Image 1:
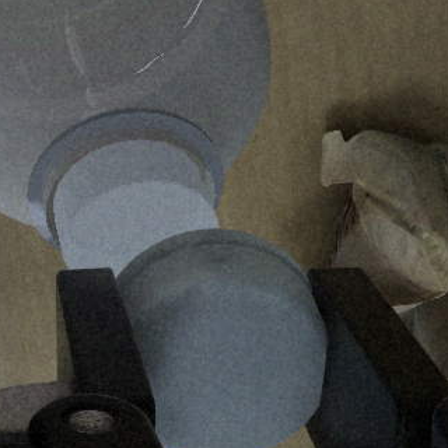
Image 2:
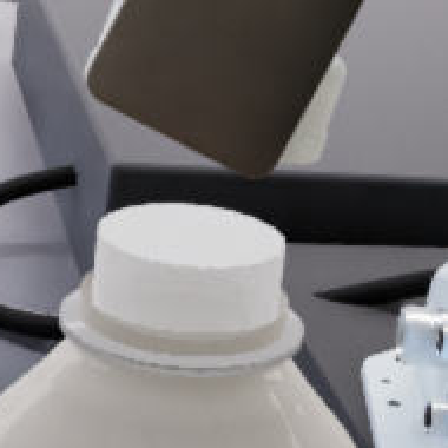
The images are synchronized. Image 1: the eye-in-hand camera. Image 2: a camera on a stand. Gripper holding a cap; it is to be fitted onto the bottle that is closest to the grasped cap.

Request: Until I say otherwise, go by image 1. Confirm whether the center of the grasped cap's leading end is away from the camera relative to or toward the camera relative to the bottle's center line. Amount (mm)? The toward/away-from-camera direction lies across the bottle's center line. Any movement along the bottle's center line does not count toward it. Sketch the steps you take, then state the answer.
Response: Image 1: leading end at (207, 323), bottle at (140, 242)
Image 2: leading end at (202, 116), bottle at (192, 232)
Let g be the gap along the axis, d the offset away from image 1's camera, and s the offset to the right in image 1
s ≈ 5.4 mm
In image 1 it looks 12.3 mm out along the axis: 0.7 g + 0.72 d - 0.02 s = 12.3
In image 2 it looks 13.2 mm out along the axis: 0.95 g - 0.08 d - 0.31 s = 13.2
Solving: g = 15.8 mm, d = 1.9 mm
Final answer: Away, 1.9 mm

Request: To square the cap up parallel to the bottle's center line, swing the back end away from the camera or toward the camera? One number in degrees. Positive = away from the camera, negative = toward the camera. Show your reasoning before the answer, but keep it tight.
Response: Leading end at (207, 323)
10 mm back along its center line: (221, 367)
If it were straight, that would be at (227, 382)
The difference has a component of 13.2 px toward the camera
At about 5.36 px/mm, that's 13.2 / 5.36 = 2.5 mm
Its back end leans asin(2.5 / 10) = 14° that way, so its leading end points away from the camera
Final answer: 14
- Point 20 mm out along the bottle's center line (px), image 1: (171, 349)
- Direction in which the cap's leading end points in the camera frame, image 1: [0.00, -0.36, 0.93]
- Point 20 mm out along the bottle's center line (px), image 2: (210, 70)
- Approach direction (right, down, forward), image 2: [-0.14, 0.96, 0.23]
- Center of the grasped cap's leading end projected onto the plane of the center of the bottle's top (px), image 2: (187, 248)
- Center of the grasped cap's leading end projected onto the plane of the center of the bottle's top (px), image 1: (180, 240)
